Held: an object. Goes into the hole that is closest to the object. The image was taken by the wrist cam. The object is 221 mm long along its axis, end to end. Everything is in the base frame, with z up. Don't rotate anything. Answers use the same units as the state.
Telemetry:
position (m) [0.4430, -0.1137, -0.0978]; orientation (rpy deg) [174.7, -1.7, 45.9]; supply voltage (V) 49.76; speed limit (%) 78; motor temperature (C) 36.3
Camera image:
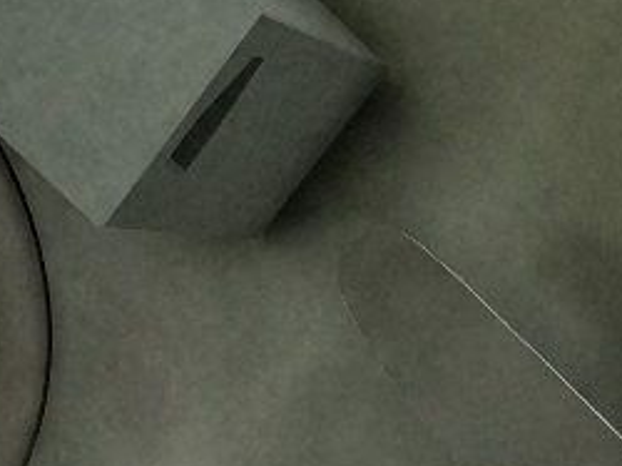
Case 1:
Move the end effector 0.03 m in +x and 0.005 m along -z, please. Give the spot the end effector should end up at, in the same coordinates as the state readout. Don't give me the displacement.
[0.4730, -0.1137, -0.1028]
